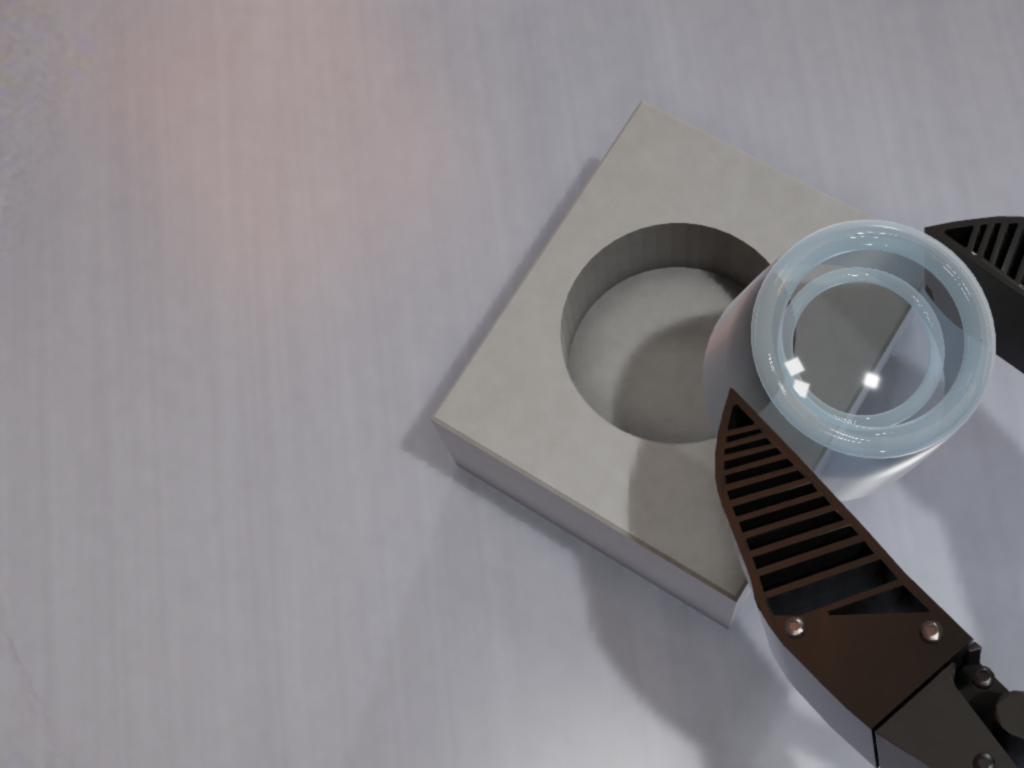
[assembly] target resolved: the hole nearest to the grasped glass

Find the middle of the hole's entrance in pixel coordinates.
(677, 330)
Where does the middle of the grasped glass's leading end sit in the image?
(823, 381)
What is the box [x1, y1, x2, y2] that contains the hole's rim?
[560, 223, 795, 443]
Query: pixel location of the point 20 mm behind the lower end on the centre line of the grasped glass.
(846, 361)
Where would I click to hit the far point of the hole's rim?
(696, 224)
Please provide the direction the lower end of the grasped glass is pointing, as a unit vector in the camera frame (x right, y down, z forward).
[0.00, 0.19, 0.98]
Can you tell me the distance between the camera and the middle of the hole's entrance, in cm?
31.4 cm
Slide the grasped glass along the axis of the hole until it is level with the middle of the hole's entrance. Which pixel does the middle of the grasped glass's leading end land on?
(817, 397)
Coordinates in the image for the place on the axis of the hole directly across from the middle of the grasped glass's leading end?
(677, 312)
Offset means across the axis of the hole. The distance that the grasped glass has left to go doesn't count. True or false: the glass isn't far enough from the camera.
True
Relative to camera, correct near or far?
Far
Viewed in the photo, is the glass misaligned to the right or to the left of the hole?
Right
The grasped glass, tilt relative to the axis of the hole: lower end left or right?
left
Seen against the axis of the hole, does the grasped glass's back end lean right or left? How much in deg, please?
7° right
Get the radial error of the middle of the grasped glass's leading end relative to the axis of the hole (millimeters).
33.6
